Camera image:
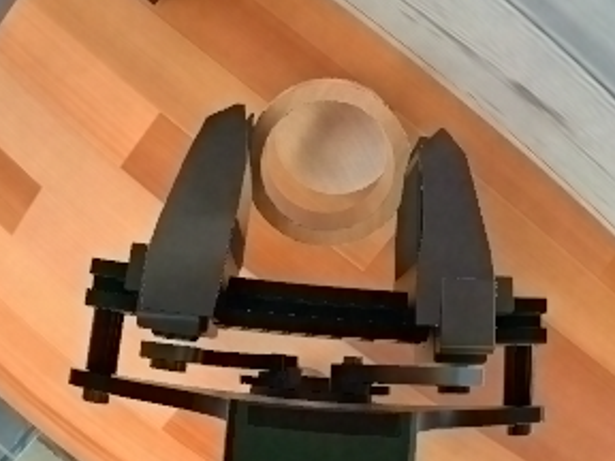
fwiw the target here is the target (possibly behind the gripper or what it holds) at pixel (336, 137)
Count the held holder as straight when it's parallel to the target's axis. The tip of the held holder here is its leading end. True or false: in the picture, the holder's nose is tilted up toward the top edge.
True
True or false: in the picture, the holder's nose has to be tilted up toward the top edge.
False
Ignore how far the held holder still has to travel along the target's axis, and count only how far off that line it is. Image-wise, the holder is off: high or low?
Low
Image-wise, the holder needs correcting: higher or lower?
Higher
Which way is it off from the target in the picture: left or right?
Left
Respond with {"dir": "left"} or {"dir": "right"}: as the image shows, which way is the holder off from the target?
{"dir": "left"}
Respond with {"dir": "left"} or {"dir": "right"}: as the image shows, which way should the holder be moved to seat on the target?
{"dir": "right"}
